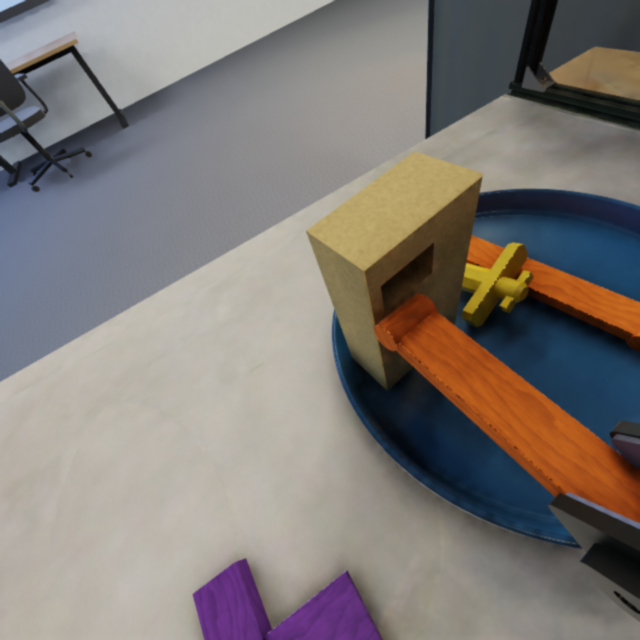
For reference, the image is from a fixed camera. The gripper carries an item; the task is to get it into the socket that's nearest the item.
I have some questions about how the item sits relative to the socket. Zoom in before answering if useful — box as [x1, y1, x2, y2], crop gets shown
[330, 190, 630, 490]
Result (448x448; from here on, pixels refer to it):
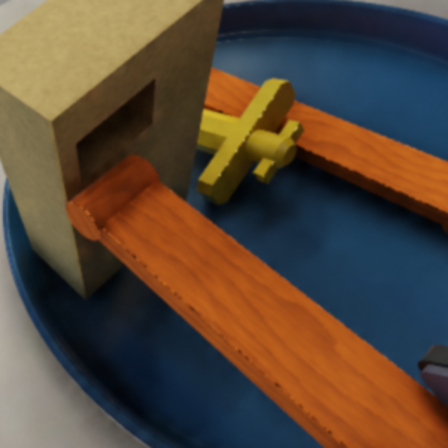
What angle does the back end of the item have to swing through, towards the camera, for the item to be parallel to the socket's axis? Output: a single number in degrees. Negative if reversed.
7
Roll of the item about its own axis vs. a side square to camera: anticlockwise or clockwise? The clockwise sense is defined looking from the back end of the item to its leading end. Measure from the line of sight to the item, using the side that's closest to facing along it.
clockwise
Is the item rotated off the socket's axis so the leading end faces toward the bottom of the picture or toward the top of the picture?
up
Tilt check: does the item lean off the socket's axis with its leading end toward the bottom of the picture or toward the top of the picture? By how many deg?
up, 4°
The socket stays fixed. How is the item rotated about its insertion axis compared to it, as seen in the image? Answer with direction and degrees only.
clockwise 6 degrees
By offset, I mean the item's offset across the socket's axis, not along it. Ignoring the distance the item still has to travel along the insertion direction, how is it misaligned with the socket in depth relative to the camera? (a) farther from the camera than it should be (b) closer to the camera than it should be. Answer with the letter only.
a
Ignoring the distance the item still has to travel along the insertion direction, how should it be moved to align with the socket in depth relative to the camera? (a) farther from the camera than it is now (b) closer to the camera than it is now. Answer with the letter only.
b
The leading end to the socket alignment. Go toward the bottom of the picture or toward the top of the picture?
up
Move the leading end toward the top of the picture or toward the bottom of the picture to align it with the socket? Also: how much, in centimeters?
up, 1.6 cm
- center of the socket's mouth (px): (117, 133)
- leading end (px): (95, 182)
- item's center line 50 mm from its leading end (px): (237, 302)
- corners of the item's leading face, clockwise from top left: (66, 199), (127, 151), (122, 167), (64, 213)
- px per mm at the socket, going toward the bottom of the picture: 3.5
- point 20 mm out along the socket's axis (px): (172, 168)
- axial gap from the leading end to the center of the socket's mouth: 0.2 cm
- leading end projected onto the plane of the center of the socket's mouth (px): (90, 178)
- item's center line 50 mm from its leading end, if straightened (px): (244, 293)
